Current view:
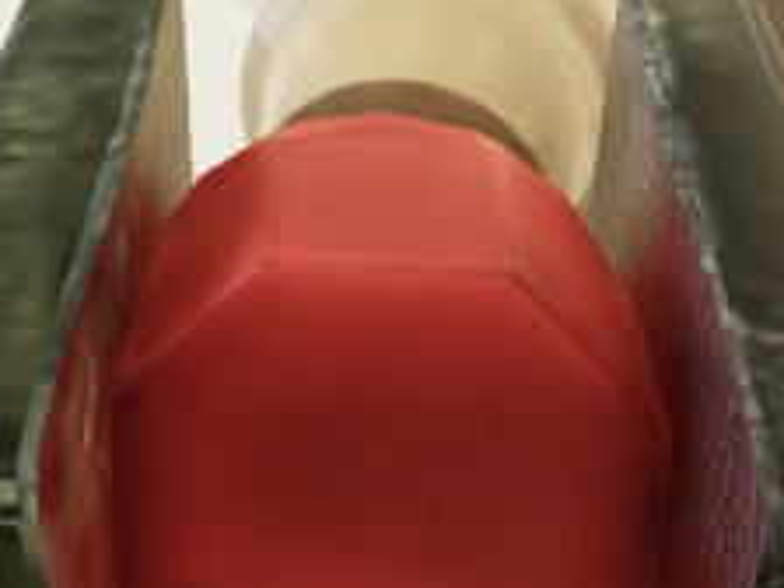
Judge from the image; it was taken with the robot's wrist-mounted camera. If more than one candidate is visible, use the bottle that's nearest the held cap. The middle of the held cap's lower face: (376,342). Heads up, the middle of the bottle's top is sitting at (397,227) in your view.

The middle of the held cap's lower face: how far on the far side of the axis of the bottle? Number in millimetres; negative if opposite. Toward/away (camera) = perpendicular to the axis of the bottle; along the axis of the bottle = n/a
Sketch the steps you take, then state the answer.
Leading end at (376,342), bottle at (397,227)
Gap along the axis ≈ 12.6 mm
Pushed straight on, it lands at (407,230)
Its miss has a component of 0.4 px away from the camera
Scale that way ≈ 16.04 px/mm
Offset = 0.4 / 16.04 = 0.0 mm
Final answer: 0.0
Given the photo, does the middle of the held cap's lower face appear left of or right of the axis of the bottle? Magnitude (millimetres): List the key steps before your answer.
Leading end at (376,342), bottle at (397,227)
Gap along the axis ≈ 12.6 mm
Pushed straight on, it lands at (407,230)
Its miss has a component of 10.8 px right
Scale that way ≈ 17.93 px/mm
Offset = 10.8 / 17.93 = 0.6 mm
Final answer: right, 0.6 mm
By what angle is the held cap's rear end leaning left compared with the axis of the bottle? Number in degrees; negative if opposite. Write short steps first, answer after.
Leading end at (376,342)
10 mm back along its center line: (375,456)
If it were straight, that would be at (343,457)
The difference has a component of 30.1 px right
At about 23.38 px/mm, that's 30.1 / 23.38 = 1.3 mm
Its rear end leans asin(1.3 / 10) = 7° that way, so its leading end points left
Final answer: -7
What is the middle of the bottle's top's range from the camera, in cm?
8.8 cm
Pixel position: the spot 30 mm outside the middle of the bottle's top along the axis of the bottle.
(298,558)
